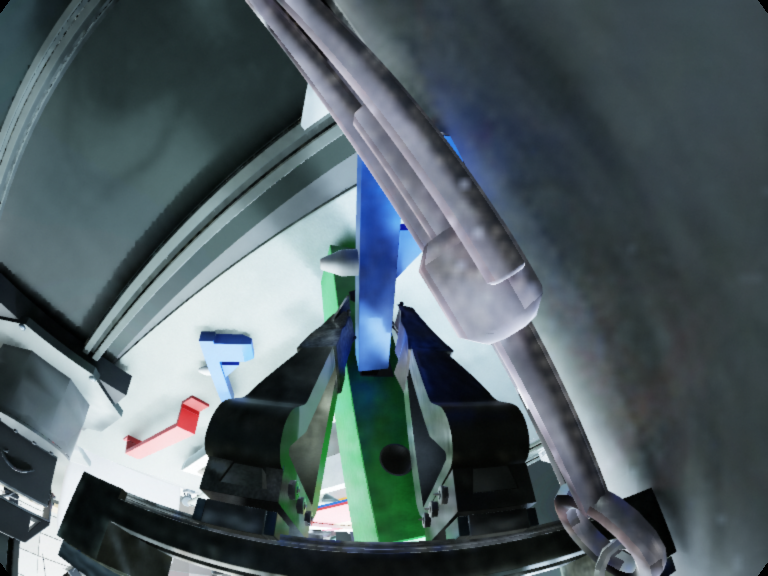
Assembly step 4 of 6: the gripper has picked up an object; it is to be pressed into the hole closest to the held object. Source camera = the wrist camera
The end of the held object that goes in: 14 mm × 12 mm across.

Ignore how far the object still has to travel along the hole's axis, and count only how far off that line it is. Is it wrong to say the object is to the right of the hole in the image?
Yes
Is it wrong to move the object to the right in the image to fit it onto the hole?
No
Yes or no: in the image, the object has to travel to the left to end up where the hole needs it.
No
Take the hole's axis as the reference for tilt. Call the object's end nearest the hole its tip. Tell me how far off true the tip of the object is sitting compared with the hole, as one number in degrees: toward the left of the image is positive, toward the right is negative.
-15°
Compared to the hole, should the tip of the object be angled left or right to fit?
Left.
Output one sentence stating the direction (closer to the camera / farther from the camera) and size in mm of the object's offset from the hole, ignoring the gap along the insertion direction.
The object is 3.3 mm closer to the camera.
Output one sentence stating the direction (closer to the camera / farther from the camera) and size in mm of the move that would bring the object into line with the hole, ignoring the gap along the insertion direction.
Move it 3.3 mm farther from the camera.
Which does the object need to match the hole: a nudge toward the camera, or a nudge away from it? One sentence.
It needs a nudge away from the camera.
